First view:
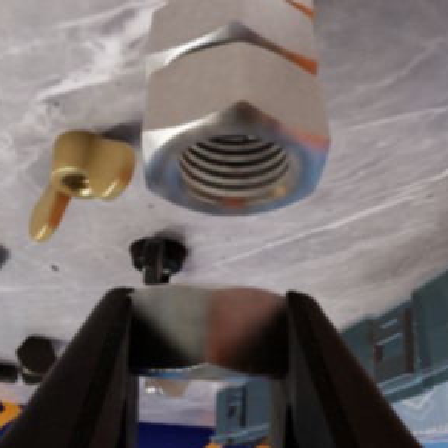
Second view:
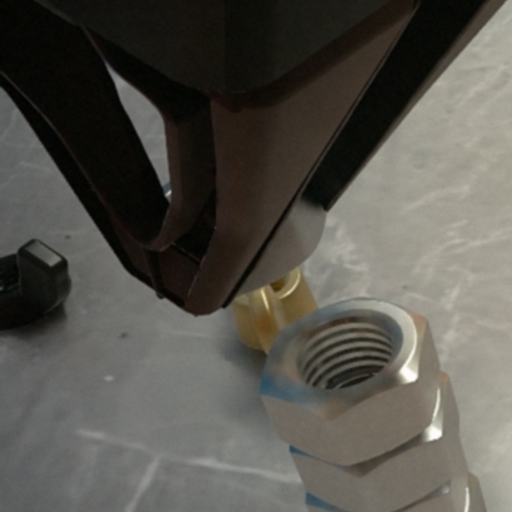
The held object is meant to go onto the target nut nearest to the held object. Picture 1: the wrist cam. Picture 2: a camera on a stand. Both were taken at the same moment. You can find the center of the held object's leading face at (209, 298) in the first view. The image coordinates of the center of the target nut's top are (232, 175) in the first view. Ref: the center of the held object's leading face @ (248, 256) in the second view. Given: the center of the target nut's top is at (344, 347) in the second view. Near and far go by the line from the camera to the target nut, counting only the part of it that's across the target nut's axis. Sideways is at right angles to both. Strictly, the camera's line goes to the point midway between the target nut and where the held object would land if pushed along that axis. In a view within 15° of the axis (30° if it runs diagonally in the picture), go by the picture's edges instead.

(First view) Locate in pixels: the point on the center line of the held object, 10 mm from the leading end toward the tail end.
(207, 366)
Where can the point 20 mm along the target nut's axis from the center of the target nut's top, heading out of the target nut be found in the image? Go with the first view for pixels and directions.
(232, 326)
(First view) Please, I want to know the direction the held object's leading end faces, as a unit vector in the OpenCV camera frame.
[0.02, -0.88, 0.47]
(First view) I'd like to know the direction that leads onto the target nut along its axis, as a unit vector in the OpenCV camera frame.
[0.00, -0.79, 0.61]
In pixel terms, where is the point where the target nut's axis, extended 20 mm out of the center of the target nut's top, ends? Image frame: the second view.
(309, 240)
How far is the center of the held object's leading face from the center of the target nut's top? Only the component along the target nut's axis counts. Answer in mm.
10 mm
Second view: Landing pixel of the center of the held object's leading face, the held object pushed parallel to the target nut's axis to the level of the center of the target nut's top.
(269, 309)
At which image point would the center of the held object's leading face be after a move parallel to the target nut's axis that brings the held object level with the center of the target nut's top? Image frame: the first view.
(211, 235)
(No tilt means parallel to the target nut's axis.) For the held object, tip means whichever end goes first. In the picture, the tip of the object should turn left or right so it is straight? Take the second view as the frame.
left
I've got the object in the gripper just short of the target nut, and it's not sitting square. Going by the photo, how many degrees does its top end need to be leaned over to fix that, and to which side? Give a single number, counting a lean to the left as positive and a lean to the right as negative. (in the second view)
-5.5°
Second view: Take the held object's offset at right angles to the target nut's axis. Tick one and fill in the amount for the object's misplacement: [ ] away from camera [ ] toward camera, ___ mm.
Away from camera, 15 mm
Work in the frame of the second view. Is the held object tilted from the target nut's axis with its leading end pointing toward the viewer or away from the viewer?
toward
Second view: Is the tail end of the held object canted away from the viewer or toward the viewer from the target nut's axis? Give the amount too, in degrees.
8.0 degrees away
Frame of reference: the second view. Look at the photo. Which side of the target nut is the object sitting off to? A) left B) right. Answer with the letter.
A
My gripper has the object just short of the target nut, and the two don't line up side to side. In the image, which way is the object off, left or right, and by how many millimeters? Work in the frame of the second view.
Left, 8 mm
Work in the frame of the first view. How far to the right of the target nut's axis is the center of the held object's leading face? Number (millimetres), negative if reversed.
-3
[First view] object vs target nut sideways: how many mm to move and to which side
3 mm, right
